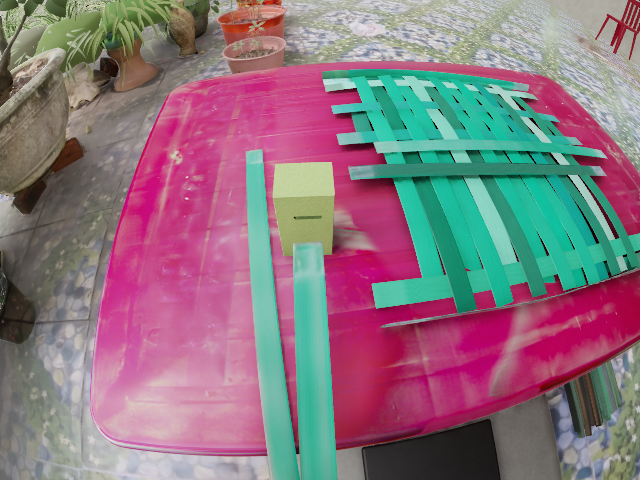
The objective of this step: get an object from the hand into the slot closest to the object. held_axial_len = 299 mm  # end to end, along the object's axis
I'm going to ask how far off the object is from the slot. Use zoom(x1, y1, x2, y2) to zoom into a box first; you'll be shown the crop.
zoom(210, 130, 370, 290)
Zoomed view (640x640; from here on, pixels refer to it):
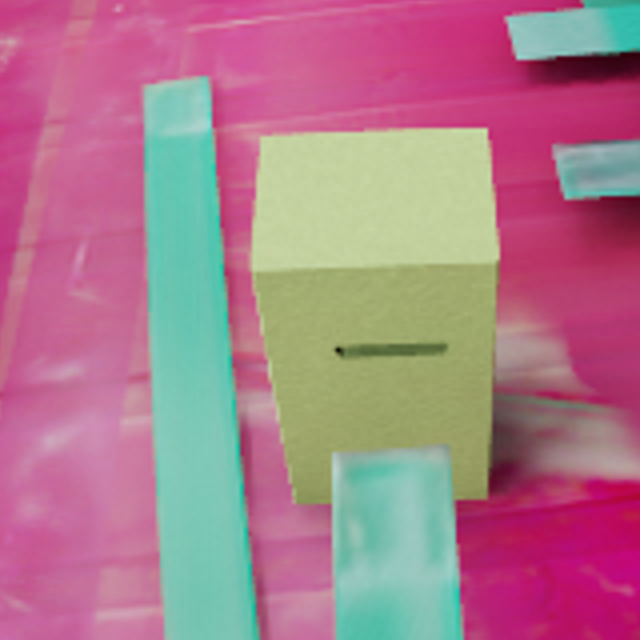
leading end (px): (390, 447)
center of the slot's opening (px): (392, 350)
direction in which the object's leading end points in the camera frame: [-0.05, -0.86, 0.51]
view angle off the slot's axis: 51°
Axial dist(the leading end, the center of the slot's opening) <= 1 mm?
no
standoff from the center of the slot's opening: 21.3 mm
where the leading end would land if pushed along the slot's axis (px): (388, 322)
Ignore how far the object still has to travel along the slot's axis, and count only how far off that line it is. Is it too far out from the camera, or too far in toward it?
Too far in toward the camera, 6.5 mm.
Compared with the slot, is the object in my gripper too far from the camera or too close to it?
It's too close to the camera.
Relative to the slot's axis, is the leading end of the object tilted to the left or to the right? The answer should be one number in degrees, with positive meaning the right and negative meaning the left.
-1
